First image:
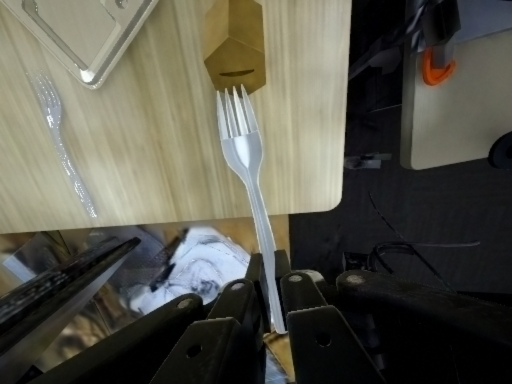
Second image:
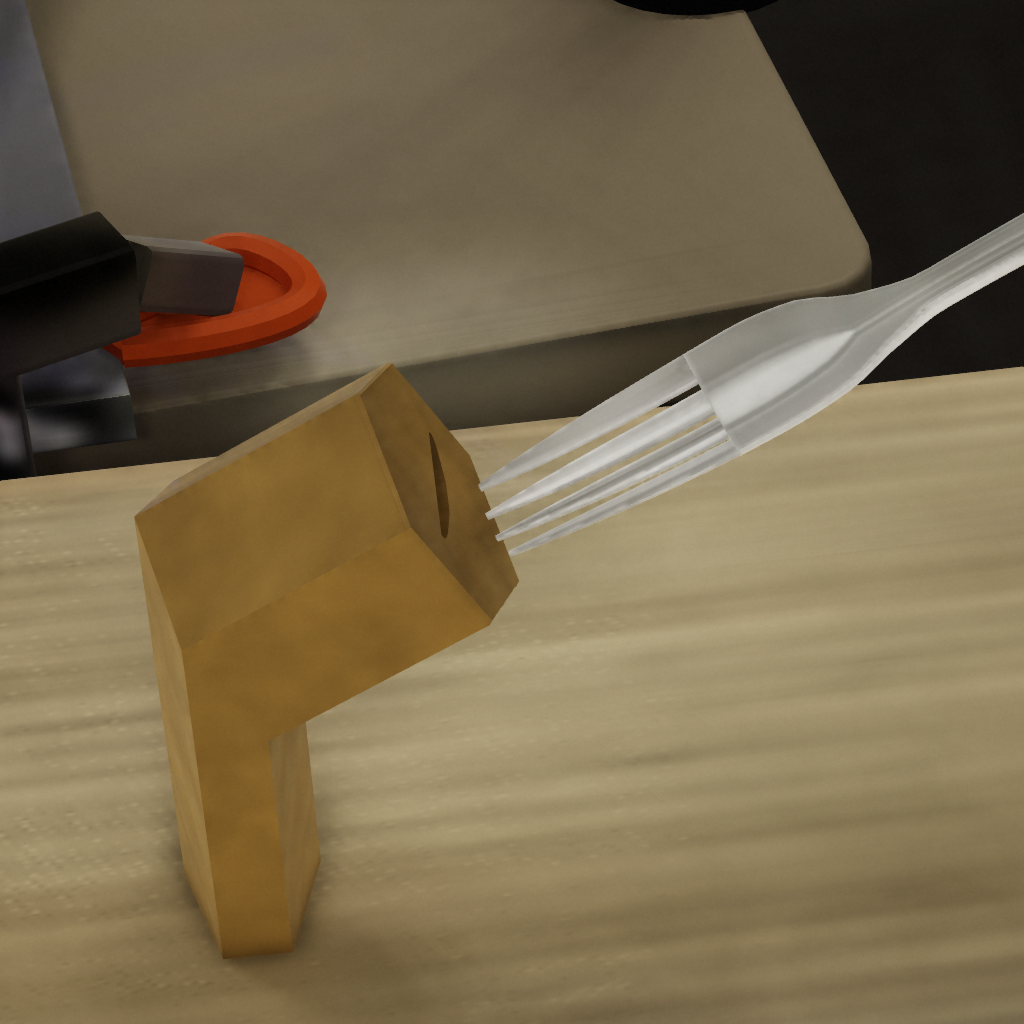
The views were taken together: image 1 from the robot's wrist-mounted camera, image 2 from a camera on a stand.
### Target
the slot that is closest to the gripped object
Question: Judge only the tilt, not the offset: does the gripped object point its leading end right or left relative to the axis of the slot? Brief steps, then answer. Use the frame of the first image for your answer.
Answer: Leading end at (229, 87)
50 mm back along its center line: (244, 156)
If it were straight, that would be at (229, 154)
The difference has a component of 15.9 px right
At about 1.57 px/mm, that's 15.9 / 1.57 = 10.1 mm
Its tail end leans asin(10.1 / 50) = 12° that way, so its leading end points left
Final answer: Left
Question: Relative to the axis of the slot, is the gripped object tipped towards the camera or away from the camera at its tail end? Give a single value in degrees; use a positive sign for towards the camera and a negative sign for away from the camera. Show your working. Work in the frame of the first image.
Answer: If it were straight, the gripped object would be seen about 45° from end-on
It's seen about 51° from end-on
Its tail end leans 51 - 45 = 6° away from the camera, so its leading end points towards the camera
Final answer: -6
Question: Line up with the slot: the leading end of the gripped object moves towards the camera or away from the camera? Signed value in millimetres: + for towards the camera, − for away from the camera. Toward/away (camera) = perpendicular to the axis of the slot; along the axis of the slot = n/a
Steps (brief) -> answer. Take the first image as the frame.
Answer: The first image: leading end at (229, 87), slot at (237, 73)
The second image: leading end at (490, 525), slot at (441, 490)
Let g be the gap along the axis, d the offset away from the first image's camera, and s the offset to the right in the first image
s ≈ -5.0 mm
In the first image it looks 7.5 mm out along the axis: 0.66 g + 0.75 d + 0.02 s = 7.5
In the second image it looks 3.7 mm out along the axis: 0.96 g + 0.11 d + 0.27 s = 3.7
Solving: g = 4.6 mm, d = 6.1 mm
Final answer: 6.1
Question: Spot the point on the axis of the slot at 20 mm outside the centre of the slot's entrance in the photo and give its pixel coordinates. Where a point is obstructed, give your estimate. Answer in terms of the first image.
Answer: (237, 99)
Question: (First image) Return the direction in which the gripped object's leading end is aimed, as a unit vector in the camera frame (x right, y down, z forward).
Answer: [-0.22, -0.97, 0.09]
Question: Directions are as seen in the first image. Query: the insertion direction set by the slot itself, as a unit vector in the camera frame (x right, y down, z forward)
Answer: [-0.03, -0.98, 0.21]
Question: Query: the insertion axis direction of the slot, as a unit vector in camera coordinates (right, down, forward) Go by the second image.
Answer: [-0.85, 0.45, 0.28]
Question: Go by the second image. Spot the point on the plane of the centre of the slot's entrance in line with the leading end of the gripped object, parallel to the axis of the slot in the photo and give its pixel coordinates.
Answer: (463, 540)
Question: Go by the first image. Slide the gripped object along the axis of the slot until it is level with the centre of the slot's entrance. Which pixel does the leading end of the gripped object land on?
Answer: (229, 81)
